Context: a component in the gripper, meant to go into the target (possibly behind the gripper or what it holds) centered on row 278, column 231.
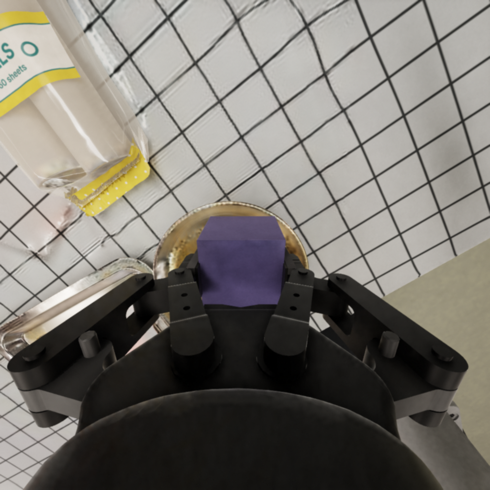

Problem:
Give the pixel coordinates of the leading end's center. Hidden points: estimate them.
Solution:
(242, 245)
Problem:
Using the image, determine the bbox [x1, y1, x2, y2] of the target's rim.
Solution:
[157, 206, 305, 336]
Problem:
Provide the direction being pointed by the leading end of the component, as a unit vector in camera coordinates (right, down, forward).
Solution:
[0.00, -0.39, 0.92]
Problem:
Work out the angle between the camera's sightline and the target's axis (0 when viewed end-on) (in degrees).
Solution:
28
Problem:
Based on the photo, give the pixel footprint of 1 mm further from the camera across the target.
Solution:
1.0
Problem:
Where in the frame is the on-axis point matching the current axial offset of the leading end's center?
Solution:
(231, 282)
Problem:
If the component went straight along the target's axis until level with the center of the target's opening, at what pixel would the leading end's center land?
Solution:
(242, 242)
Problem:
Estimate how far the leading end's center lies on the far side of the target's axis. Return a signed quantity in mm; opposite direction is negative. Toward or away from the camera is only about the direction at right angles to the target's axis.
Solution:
-35.5
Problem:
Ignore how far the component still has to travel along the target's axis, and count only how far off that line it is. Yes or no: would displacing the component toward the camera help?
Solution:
No
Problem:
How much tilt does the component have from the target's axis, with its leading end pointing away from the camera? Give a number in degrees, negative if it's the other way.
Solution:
-4
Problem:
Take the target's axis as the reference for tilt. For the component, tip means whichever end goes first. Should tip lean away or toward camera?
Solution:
away
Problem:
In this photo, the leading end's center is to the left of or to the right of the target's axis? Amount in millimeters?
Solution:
6.1 mm right
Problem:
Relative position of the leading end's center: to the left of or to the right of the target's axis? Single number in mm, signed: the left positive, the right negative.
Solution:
-6.1
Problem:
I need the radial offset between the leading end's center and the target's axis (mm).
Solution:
36.0
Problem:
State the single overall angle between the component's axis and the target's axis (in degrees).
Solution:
4
